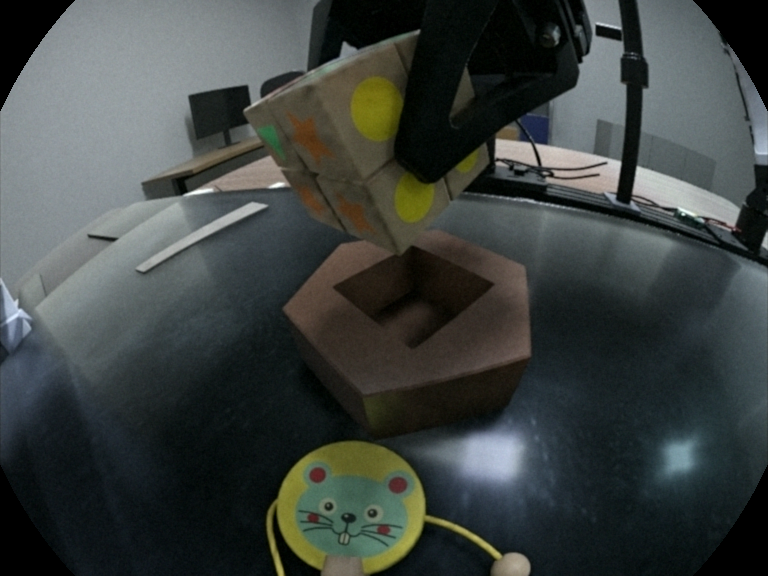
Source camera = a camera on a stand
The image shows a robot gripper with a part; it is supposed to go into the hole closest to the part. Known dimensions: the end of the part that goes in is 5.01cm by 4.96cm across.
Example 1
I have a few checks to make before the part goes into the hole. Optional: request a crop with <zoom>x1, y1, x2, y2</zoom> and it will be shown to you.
<zoom>150, 0, 620, 470</zoom>
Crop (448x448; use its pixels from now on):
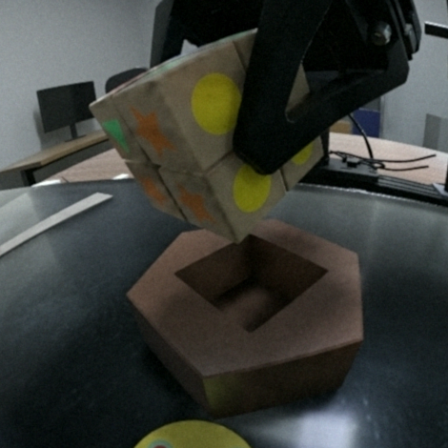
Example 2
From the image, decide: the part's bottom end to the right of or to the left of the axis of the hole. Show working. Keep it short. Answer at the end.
Bottom at (235, 182), hole at (251, 272)
Gap along the axis ≈ 43.4 mm
Pushed straight in, it lands at (240, 274)
Its miss has a component of 10.8 px to the left
Scale that way ≈ 2.18 px/mm
Offset = 10.8 / 2.18 = 5.0 mm
Final answer: left
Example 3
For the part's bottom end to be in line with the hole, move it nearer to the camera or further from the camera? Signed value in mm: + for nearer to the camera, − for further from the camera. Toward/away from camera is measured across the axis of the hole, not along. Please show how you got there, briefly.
Bottom at (235, 182), hole at (251, 272)
Gap along the axis ≈ 43.4 mm
Pushed straight in, it lands at (240, 274)
Its miss has a component of 2.3 px nearer to the camera
Scale that way ≈ 1.31 px/mm
Offset = 2.3 / 1.31 = 1.8 mm
Final answer: -1.8
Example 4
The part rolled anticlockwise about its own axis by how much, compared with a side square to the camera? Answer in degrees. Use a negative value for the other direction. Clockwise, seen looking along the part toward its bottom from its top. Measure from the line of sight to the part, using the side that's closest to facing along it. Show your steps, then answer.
Across its bottom, its midline runs from (188, 224) to (273, 150)
Square to the camera, that would run from (175, 207) to (295, 160)
So it's rolled about 35° anticlockwise
Final answer: 35
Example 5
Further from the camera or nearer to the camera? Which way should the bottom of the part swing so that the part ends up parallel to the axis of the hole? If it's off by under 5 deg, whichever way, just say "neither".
nearer
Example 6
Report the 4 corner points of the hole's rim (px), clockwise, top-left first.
(172, 273), (251, 232), (330, 270), (250, 334)
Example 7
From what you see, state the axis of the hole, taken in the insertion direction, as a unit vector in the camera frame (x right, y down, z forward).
[0.08, 0.80, 0.60]
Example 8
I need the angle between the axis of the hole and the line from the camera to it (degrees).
53 deg
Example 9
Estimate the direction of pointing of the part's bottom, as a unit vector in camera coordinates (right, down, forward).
[0.35, 0.60, 0.72]
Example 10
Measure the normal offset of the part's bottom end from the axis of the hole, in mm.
5.3 mm
